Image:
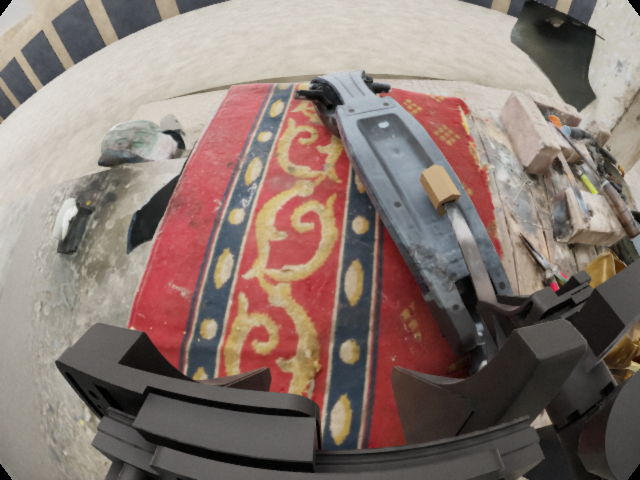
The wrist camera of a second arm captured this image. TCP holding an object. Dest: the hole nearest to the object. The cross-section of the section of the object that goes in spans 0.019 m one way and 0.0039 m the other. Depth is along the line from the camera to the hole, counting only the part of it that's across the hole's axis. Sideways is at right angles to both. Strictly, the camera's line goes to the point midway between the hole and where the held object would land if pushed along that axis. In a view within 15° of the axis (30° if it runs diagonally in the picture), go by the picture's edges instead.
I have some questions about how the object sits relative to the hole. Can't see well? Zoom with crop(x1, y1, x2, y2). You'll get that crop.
crop(410, 180, 510, 280)
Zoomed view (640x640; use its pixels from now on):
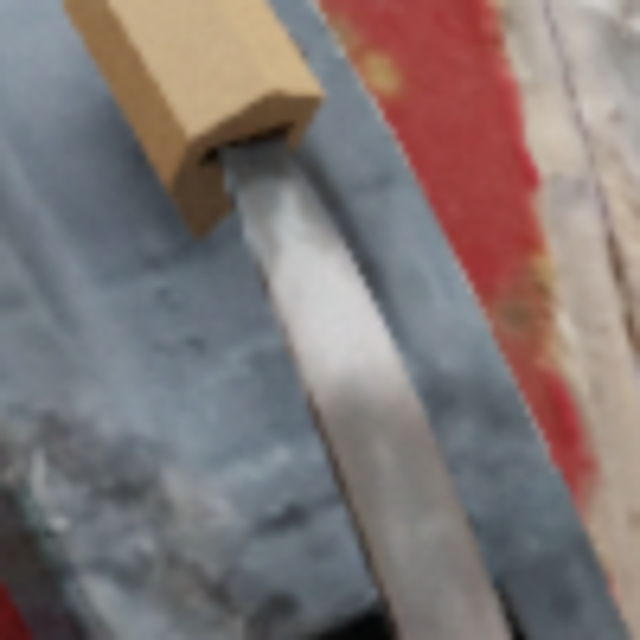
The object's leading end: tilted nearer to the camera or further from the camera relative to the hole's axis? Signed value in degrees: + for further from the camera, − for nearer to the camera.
5
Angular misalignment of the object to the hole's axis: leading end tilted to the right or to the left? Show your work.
Leading end at [250, 146]
50 mm back along its center line: [350, 373]
If it were straight, that would be at [373, 368]
The difference has a component of 22.4 px to the left
At about 5.35 px/mm, that's 22.4 / 5.35 = 4.2 mm
Its rear end leans asin(4.2 / 50) = 5° that way, so its leading end points to the right
Final answer: Right
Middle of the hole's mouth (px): [246, 144]
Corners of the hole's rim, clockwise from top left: [204, 149], [295, 120], [286, 138], [196, 167]
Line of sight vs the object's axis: 63°
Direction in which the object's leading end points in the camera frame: [-0.16, -0.87, 0.46]
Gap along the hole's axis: 0.9 mm
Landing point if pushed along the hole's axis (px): [248, 142]
